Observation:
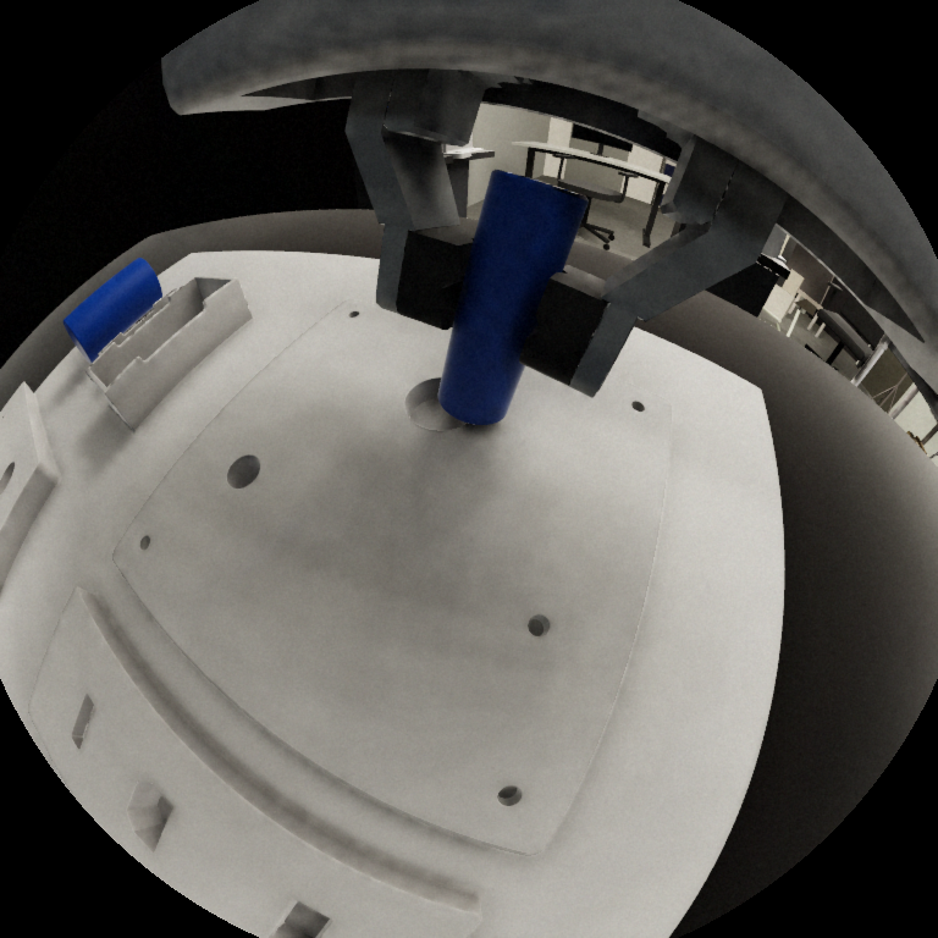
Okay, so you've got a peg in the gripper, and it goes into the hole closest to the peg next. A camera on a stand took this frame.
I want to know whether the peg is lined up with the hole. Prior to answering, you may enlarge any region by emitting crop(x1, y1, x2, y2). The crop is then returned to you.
crop(290, 190, 650, 550)
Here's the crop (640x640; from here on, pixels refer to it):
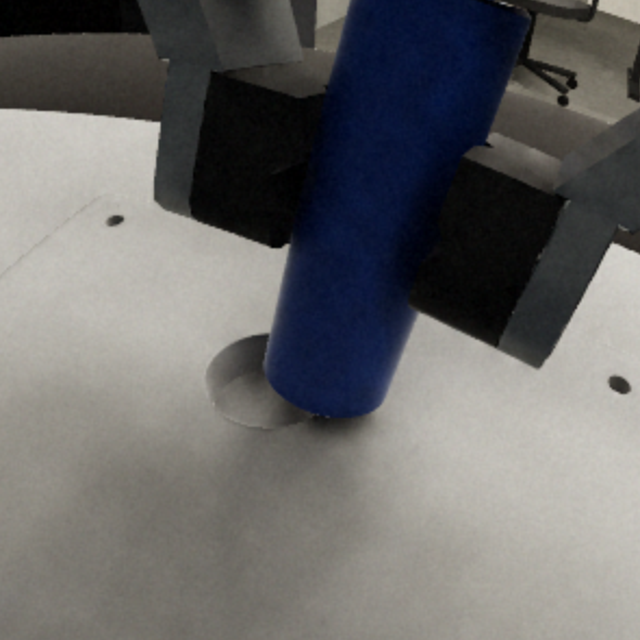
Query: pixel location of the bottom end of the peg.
(325, 376)
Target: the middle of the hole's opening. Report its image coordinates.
(270, 376)
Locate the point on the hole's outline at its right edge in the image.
(335, 378)
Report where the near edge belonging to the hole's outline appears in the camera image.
(267, 427)
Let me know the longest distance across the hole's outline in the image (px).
130 px
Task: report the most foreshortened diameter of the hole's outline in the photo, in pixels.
92 px
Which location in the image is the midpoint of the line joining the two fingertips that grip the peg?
(356, 270)
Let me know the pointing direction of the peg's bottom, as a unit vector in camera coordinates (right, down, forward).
[-0.22, 0.62, 0.75]
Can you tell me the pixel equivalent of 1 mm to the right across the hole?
7.6
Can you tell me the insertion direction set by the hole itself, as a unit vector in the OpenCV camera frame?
[-0.04, 0.55, 0.83]
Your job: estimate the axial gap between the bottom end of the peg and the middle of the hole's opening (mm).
2 mm
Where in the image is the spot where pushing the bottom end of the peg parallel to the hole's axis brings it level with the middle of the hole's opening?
(325, 387)
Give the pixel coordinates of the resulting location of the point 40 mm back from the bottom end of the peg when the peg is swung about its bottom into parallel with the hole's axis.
(347, 66)
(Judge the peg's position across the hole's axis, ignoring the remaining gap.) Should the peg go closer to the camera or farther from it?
Farther
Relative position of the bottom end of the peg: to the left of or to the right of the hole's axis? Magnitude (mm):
Right, 7 mm
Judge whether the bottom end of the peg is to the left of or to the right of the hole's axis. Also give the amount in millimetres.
Right, 7 mm
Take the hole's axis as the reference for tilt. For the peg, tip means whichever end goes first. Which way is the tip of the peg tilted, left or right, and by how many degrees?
Left, 10.4 degrees
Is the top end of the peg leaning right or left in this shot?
Right.
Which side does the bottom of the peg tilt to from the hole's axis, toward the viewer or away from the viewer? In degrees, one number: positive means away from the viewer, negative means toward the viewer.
-6.1
